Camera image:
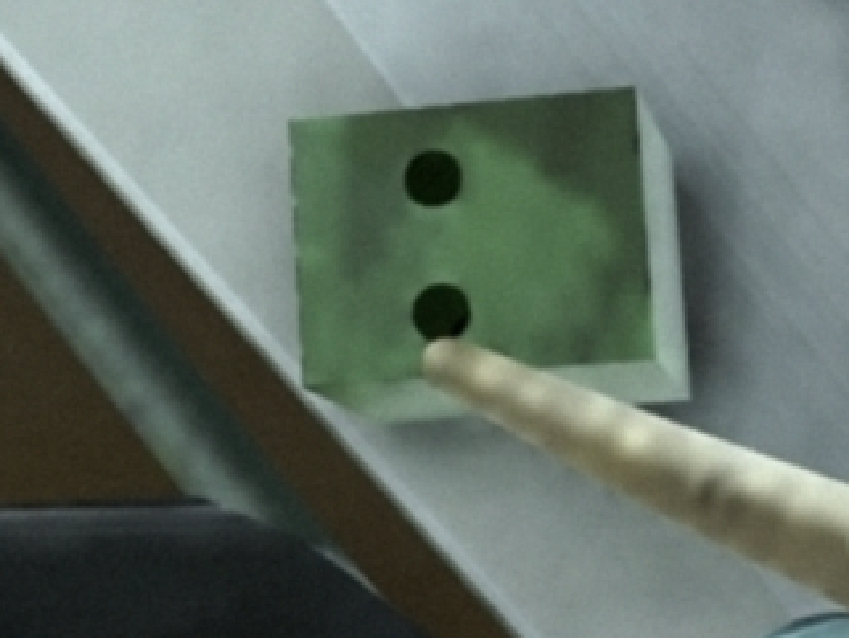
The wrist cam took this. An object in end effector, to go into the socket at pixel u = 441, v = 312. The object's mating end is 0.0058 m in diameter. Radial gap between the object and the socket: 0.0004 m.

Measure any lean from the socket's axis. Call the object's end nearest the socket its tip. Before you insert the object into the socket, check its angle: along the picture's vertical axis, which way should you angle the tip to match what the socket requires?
Down
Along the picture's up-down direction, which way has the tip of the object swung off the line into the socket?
Upward
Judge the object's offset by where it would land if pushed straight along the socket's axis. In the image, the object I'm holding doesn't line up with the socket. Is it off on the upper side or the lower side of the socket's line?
lower
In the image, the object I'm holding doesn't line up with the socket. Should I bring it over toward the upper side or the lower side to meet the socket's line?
upper
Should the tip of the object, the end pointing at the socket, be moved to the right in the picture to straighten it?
Yes
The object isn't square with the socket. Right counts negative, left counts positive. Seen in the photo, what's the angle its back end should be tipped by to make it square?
17°
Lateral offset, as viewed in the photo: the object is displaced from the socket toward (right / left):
Right
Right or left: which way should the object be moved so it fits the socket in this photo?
left
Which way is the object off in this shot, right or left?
It's off to the right.
